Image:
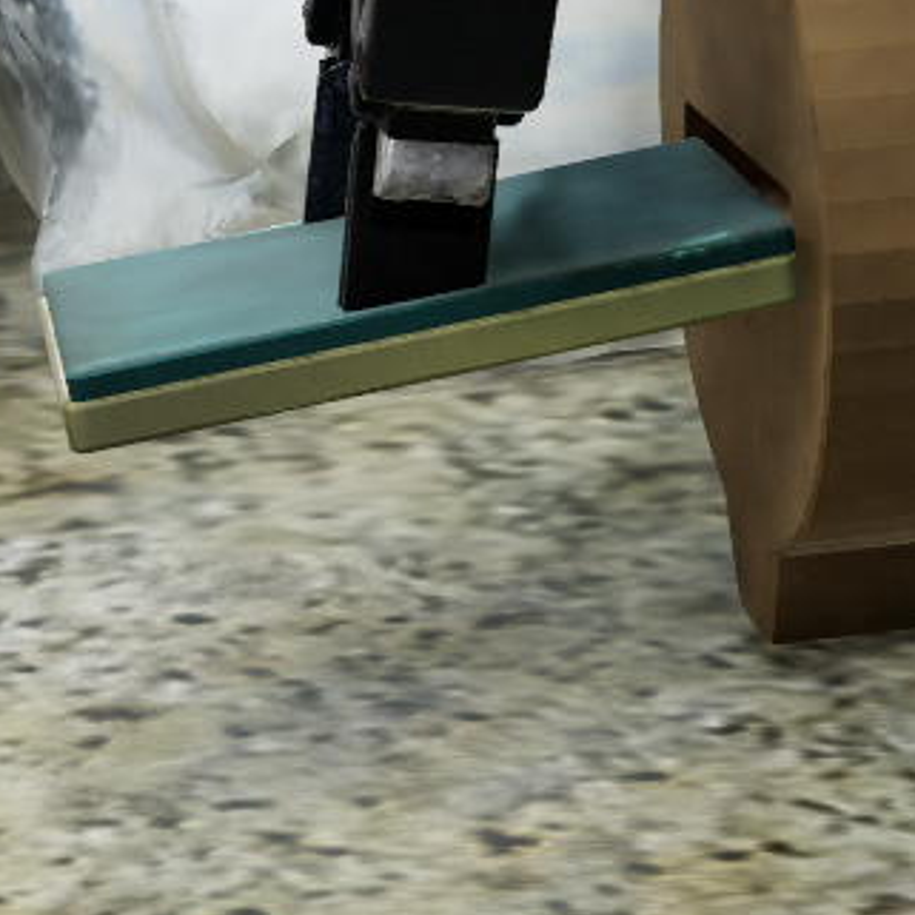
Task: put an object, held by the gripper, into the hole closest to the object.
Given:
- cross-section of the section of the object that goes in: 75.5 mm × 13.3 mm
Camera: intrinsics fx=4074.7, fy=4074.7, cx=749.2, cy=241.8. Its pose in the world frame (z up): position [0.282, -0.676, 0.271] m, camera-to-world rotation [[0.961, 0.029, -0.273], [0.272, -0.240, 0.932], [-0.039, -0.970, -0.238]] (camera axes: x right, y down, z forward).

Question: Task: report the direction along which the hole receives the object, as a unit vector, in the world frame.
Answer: [0.87, 0.49, 0.00]
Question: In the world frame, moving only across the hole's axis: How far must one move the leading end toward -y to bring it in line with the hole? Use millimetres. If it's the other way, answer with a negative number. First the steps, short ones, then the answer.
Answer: Move toward the bottom of the picture ≈ -3.5 mm, along [0.11, -0.20, -0.97]
Move away from the viewer ≈ 24.3 mm, along [-0.48, 0.85, -0.23]
y: -3.5 × -0.2 + 24.3 × 0.85 = 21.4 mm
=> -21.4
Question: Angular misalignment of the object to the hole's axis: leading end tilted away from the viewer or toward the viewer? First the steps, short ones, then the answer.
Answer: If it were straight, the object would be seen about 77° from end-on
It's seen about 79° from end-on
Its back end leans 79 - 77 = 2° away from the viewer, so its leading end points toward the viewer
=> Toward
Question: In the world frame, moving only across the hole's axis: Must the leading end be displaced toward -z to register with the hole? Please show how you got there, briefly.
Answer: Move toward the bottom of the picture ≈ -3.5 mm, along [0.11, -0.20, -0.97]
Move away from the viewer ≈ 24.3 mm, along [-0.48, 0.85, -0.23]
z: -3.5 × -0.97 + 24.3 × -0.23 = -2.2 mm
=> Yes
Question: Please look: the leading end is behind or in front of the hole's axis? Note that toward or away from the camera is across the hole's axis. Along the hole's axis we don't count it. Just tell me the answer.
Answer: In front
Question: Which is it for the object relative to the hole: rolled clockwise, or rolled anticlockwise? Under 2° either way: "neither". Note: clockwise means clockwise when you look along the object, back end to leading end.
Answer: neither
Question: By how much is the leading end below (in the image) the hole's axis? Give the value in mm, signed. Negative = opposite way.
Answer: +3.5
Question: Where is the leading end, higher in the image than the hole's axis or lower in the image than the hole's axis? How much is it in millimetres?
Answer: Lower, 3.5 mm
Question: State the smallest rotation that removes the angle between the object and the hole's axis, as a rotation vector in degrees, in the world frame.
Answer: [-3, 6, 0]
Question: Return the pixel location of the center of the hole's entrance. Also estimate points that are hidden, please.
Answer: (735, 195)
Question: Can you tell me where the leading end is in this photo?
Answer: (751, 214)
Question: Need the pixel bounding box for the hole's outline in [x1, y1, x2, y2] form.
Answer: [685, 106, 793, 293]
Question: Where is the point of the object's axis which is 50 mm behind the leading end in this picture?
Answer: (462, 275)
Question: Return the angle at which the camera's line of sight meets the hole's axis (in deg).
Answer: 78°
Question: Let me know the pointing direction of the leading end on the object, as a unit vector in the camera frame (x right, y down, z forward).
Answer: [0.96, -0.20, 0.18]
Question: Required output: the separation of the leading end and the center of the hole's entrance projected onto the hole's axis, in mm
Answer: 3.0 mm
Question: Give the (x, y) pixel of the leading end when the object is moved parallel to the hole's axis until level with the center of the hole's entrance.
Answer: (768, 212)
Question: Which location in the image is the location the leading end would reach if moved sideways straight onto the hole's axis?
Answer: (719, 196)
